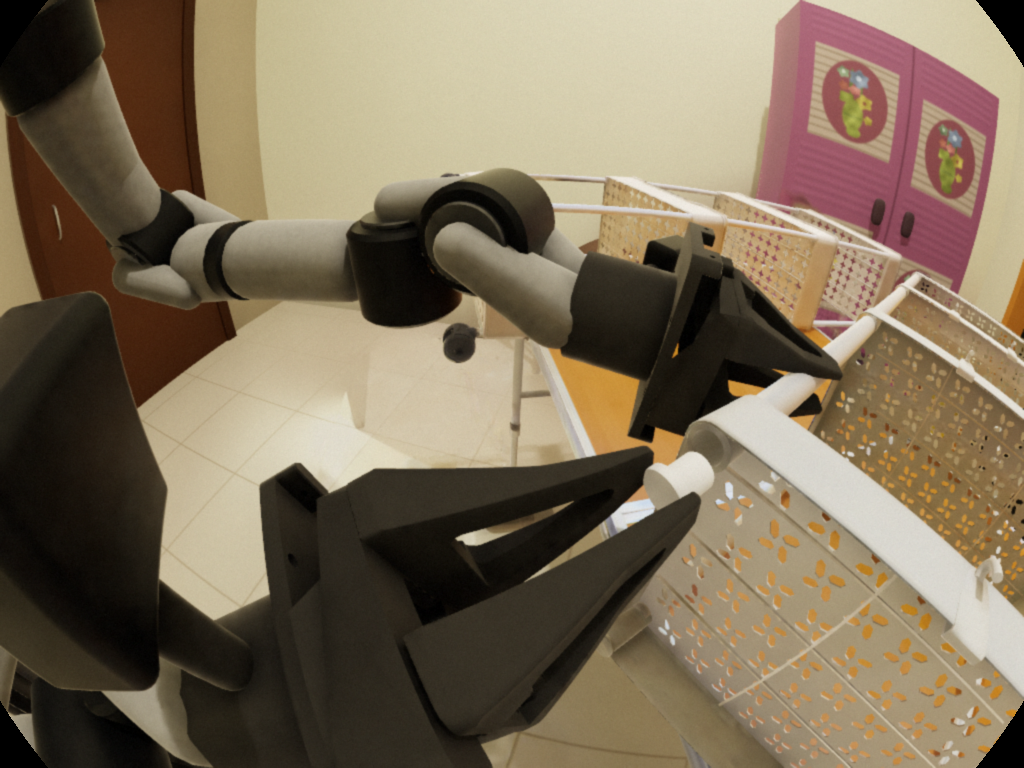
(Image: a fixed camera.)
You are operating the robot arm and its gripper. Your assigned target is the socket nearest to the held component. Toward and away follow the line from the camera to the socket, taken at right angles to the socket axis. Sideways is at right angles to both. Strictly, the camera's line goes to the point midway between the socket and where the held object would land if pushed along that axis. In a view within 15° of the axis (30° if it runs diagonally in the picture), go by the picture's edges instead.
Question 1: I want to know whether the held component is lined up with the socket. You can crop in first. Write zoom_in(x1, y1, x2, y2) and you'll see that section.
zoom_in(620, 350, 810, 540)
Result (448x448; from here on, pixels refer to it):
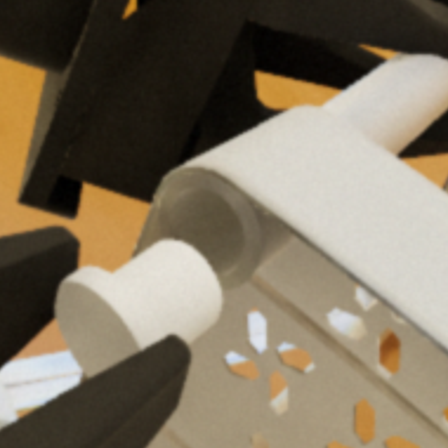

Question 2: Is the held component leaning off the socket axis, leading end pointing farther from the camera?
No

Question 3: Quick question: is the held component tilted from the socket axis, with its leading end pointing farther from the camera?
No

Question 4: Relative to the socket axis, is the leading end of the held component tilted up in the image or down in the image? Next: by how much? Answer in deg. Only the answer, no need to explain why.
Up, 2 degrees

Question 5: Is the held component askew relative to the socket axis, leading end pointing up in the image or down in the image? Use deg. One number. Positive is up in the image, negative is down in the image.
2

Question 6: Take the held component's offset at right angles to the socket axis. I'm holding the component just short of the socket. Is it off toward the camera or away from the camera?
It's off toward the camera.

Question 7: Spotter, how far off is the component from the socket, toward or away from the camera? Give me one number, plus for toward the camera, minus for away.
+8.1 mm

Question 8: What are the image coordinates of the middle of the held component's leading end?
(189,279)

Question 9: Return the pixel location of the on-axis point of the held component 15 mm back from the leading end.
(104,342)

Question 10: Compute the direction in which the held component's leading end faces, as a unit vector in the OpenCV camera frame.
[0.87, -0.42, 0.25]

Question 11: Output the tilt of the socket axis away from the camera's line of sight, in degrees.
43 degrees

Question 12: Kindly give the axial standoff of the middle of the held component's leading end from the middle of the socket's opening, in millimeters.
16.4 mm

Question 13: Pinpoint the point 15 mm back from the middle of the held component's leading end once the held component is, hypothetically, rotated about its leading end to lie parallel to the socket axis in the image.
(116,330)

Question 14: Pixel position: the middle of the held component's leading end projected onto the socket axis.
(138,277)

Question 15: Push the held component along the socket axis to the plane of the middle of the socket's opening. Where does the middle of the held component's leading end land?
(256,231)
